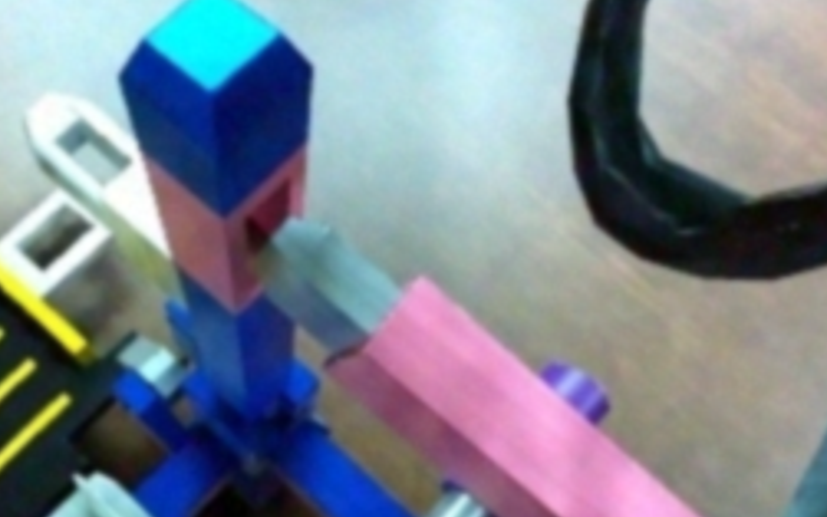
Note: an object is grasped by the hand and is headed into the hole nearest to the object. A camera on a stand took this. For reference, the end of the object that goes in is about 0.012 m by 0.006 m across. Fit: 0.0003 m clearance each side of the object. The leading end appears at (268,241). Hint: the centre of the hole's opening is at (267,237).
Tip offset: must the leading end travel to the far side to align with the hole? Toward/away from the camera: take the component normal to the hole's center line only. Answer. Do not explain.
yes
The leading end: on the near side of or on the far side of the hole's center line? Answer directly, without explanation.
near side
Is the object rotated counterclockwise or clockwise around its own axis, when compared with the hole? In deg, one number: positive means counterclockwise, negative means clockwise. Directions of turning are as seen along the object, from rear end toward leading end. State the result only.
0.9
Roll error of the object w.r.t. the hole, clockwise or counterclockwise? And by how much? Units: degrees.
counterclockwise, 0.9 degrees
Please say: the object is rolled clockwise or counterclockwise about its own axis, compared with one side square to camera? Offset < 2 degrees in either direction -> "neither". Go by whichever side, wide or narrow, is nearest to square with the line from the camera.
clockwise
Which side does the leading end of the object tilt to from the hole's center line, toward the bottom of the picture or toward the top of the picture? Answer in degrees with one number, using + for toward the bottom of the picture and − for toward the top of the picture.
-0.1
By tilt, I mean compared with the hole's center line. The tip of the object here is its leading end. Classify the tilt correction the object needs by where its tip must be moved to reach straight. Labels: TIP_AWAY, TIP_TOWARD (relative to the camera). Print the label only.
TIP_AWAY
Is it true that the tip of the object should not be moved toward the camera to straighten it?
Yes
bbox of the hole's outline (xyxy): [244, 176, 290, 289]
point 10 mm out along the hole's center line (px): (334,295)
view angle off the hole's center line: 70.6 degrees
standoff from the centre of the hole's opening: 0.22 cm
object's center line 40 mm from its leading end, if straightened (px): (586,511)
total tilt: 18.1 degrees
